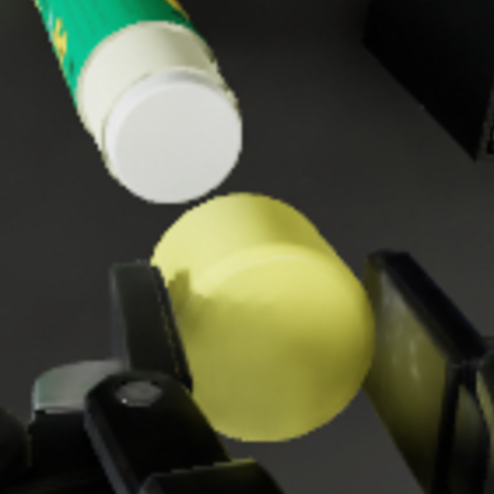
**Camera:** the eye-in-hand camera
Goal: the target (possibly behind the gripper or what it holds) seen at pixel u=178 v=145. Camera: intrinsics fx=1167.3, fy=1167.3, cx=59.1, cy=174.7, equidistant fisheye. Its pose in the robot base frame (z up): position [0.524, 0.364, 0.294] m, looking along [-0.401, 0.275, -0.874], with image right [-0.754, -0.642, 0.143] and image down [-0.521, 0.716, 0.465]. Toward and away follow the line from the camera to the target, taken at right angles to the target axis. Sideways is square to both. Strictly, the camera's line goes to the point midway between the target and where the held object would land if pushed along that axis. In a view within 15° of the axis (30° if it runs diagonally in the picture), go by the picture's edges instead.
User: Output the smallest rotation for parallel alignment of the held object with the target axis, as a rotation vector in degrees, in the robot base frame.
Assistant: [-7, -15, 0]

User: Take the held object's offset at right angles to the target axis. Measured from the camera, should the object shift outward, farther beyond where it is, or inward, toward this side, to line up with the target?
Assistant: Inward

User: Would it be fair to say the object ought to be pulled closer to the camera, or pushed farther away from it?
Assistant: pulled

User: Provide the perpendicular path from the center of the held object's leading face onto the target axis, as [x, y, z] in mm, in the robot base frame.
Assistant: [9.5, -5.6, 0.0]

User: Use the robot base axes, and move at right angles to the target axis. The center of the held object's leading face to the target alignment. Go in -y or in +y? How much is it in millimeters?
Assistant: -y, 5.6 mm

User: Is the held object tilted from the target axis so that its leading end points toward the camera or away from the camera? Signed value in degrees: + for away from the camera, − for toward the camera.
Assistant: 16.2

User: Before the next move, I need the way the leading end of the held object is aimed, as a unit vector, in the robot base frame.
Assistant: [-0.25, 0.12, -0.96]
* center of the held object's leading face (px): (239, 284)
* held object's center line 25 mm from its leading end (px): (269, 339)
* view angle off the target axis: 30.0°
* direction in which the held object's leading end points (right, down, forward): [-0.03, -0.23, 0.97]
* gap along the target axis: 31.1 mm
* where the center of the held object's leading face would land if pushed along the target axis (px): (194, 194)
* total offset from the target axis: 11.0 mm
